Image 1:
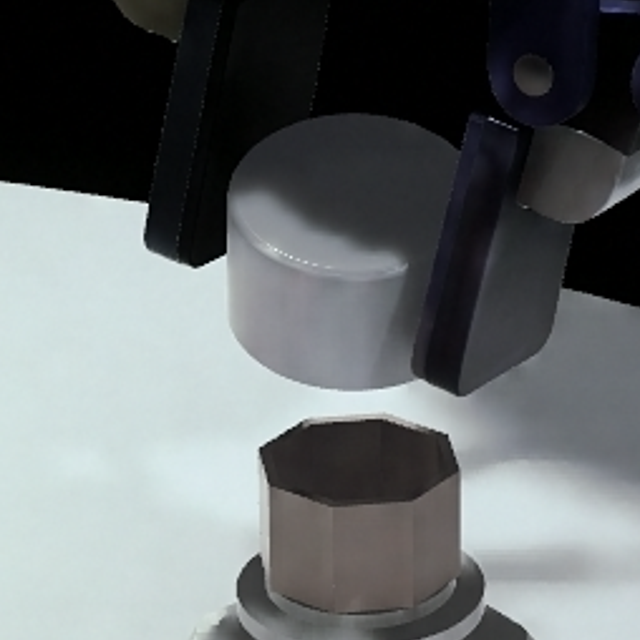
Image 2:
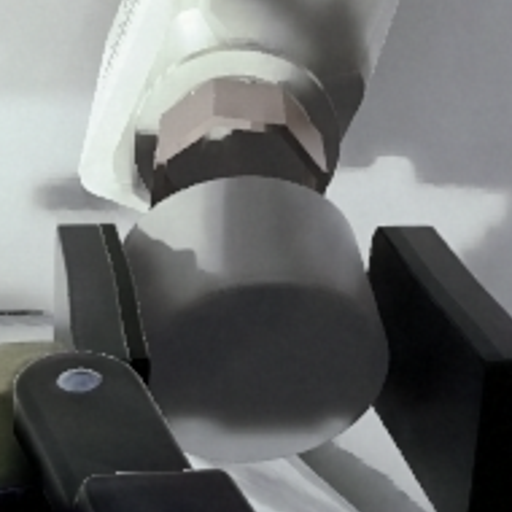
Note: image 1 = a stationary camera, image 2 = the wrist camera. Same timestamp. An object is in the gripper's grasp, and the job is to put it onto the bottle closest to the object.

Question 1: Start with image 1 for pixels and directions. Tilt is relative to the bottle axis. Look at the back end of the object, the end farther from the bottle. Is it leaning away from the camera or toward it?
Toward it
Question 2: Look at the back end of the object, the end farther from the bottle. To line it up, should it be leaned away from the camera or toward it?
Away
